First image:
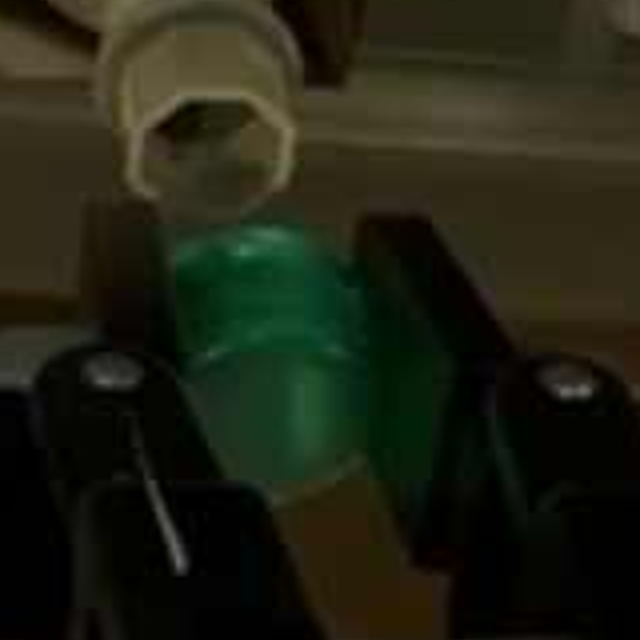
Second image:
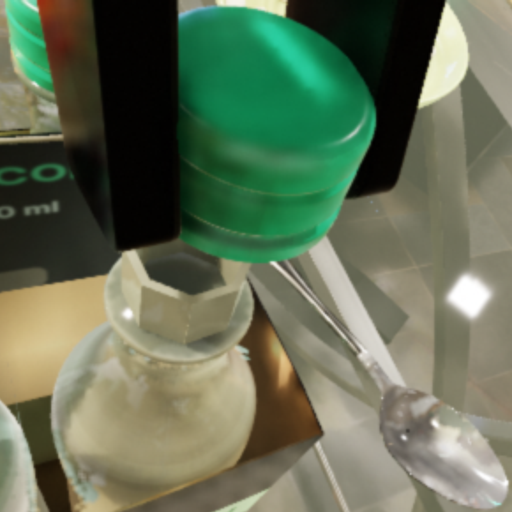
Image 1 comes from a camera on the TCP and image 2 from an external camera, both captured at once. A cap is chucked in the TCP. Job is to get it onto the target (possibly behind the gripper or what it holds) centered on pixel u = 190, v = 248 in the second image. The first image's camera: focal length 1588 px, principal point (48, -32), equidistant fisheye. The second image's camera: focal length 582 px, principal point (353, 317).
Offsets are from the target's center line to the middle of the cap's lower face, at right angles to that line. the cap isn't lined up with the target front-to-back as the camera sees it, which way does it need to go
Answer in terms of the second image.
back, away from the camera

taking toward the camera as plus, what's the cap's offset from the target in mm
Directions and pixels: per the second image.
+3.7 mm

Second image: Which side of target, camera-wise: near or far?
Near.

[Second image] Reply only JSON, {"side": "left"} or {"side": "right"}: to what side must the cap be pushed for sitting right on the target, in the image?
{"side": "left"}

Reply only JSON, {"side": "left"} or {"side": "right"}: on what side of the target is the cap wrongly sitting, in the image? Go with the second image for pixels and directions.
{"side": "right"}
